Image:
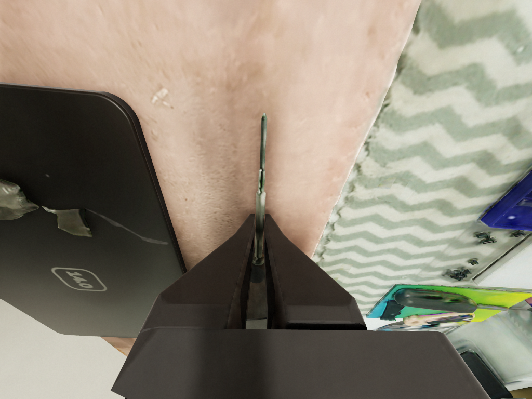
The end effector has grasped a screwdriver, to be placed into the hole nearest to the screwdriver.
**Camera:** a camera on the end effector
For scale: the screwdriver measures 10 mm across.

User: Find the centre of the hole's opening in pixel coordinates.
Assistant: [255, 274]
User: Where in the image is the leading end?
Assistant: [258, 260]
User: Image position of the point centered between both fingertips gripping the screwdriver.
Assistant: [259, 221]
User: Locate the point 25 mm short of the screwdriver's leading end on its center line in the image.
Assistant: [259, 236]
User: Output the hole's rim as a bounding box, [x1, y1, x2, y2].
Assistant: [247, 266, 264, 283]
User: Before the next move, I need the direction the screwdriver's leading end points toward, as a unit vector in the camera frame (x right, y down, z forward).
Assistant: [-0.05, 0.86, 0.52]
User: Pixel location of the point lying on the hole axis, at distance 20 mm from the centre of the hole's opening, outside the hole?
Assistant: [260, 258]
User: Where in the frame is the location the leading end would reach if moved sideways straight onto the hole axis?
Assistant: [256, 272]
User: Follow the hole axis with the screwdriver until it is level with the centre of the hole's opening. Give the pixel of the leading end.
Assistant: [257, 262]
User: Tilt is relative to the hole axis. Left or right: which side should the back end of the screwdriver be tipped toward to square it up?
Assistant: Right
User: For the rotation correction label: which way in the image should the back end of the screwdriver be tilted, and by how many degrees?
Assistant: Right, 9°
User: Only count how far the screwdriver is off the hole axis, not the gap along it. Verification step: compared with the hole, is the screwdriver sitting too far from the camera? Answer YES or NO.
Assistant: YES
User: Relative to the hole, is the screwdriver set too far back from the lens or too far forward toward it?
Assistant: Too far back from the lens, 10 mm.
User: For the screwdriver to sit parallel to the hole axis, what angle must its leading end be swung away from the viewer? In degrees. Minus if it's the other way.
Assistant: +4
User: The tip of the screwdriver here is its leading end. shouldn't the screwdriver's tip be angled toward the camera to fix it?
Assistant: no
